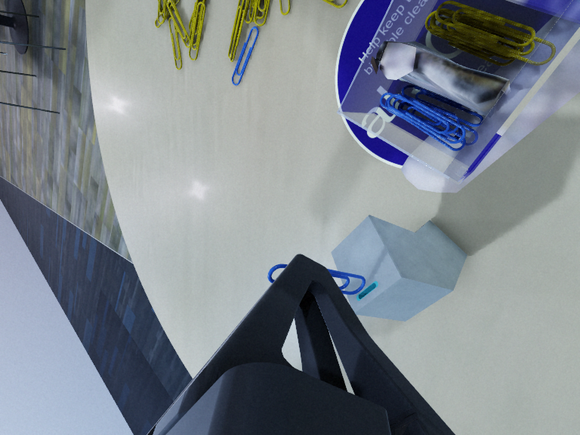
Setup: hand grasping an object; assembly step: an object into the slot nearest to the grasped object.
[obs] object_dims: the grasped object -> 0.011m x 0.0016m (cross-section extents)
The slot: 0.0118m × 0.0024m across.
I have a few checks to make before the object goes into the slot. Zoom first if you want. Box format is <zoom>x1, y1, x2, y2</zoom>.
<zoom>300, 240, 400, 340</zoom>
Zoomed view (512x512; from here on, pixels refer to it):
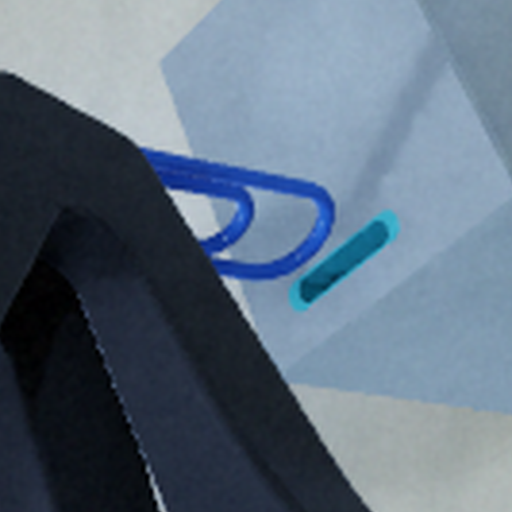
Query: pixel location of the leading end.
(323, 238)
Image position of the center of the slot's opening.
(342, 262)
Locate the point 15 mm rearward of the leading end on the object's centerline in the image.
(201, 217)
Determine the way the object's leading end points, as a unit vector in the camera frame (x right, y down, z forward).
[0.82, 0.24, 0.52]
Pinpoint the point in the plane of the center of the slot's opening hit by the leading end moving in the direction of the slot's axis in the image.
(338, 241)
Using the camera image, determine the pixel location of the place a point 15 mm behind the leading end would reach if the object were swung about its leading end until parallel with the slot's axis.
(201, 212)
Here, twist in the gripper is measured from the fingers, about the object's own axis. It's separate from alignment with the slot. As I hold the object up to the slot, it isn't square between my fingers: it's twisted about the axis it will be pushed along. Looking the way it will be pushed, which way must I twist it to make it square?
Clockwise
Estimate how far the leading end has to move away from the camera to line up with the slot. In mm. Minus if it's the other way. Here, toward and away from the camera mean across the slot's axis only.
-1
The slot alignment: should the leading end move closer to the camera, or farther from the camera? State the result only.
closer
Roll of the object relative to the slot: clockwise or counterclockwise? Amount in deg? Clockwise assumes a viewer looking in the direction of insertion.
counterclockwise, 17.4 deg
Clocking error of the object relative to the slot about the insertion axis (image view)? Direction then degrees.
CCW 17.4 deg
